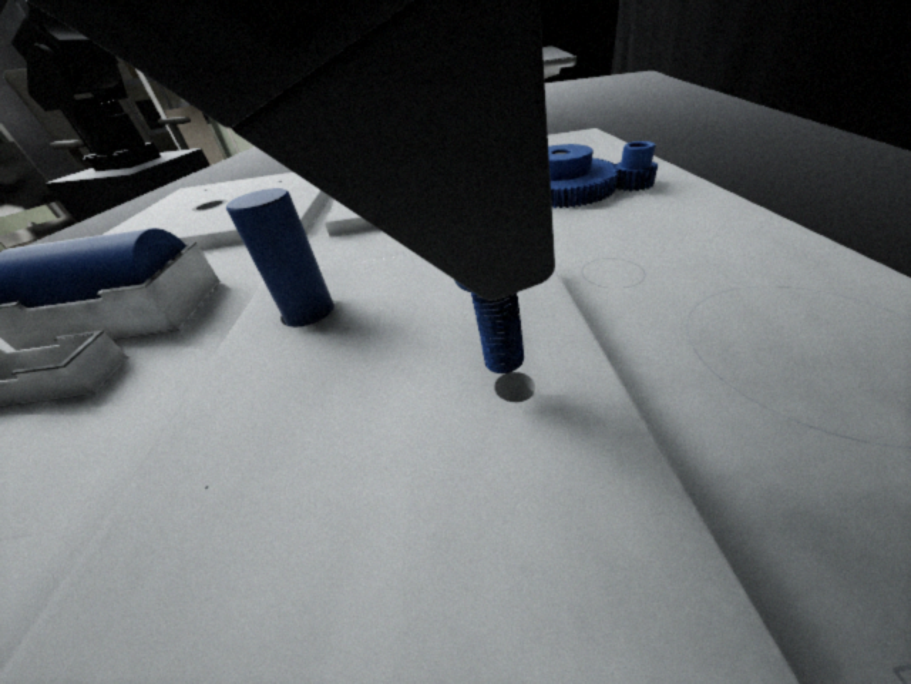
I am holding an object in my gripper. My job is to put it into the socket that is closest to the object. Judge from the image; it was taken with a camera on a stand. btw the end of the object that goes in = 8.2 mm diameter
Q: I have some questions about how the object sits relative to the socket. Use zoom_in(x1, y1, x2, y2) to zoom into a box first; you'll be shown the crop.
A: zoom_in(420, 280, 600, 460)
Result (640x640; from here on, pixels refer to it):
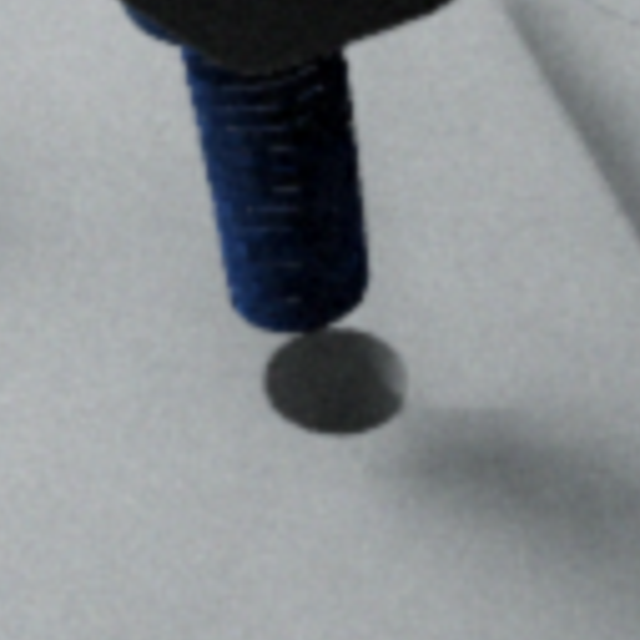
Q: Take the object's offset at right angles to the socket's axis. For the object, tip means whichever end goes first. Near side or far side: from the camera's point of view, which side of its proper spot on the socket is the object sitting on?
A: Near side
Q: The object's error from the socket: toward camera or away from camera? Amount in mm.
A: Toward camera, 1 mm.
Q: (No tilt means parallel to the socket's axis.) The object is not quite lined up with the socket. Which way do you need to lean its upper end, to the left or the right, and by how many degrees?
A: To the right, 4°
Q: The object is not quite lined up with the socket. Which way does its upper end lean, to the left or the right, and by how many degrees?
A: To the left, 4°
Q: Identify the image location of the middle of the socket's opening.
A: [337, 378]
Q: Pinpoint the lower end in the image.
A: [299, 286]
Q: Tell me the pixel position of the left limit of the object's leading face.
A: [228, 291]
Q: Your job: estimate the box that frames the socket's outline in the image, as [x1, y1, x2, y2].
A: [265, 327, 409, 433]
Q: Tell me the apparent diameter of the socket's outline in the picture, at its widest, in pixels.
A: 144
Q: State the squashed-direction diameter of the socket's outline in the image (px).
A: 105
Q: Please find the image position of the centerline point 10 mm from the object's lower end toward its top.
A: [280, 150]
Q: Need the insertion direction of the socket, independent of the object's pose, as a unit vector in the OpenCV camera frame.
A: [0.11, 0.76, 0.64]
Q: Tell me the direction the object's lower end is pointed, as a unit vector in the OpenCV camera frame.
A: [0.19, 0.76, 0.62]
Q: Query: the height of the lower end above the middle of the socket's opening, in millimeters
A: 9
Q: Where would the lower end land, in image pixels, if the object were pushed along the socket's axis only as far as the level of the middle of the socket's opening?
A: [303, 393]
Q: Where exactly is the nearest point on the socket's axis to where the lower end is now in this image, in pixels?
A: [335, 271]
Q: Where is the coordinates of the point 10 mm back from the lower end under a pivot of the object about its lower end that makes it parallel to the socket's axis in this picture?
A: [294, 150]
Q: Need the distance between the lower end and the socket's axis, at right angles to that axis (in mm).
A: 2
